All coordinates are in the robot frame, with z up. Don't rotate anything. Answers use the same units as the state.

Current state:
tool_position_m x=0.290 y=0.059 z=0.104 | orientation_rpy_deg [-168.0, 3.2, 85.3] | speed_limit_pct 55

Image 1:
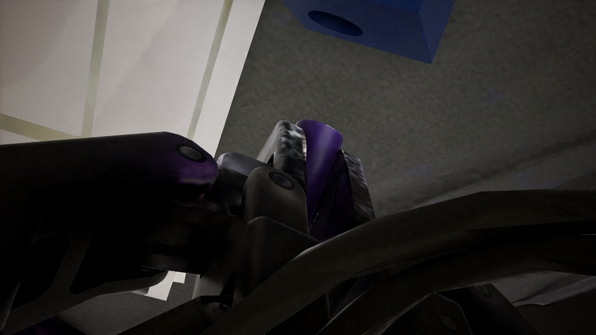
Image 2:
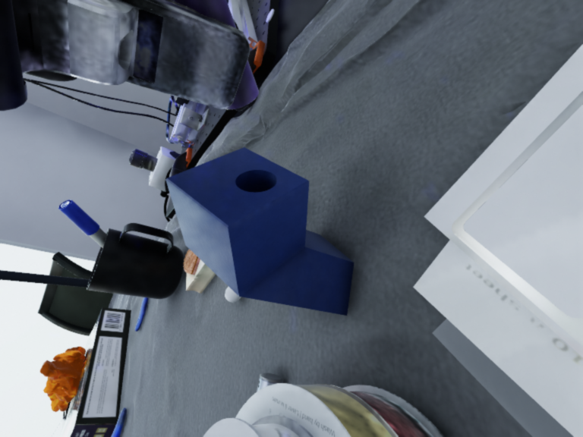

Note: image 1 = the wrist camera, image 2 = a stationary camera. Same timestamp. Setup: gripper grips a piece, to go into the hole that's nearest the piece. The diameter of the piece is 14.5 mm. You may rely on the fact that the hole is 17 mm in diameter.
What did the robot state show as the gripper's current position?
x=0.290 y=0.059 z=0.104
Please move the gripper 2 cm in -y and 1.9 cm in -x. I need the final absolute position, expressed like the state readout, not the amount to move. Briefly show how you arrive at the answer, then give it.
Now at x=0.290 y=0.059 z=0.104
Move by x=-0.019 y=-0.020 z=0.000
x: 0.290 - 0.019 = 0.271
y: 0.059 - 0.020 = 0.039
z: 0.104 + 0.000 = 0.104
So: x=0.271 y=0.039 z=0.104
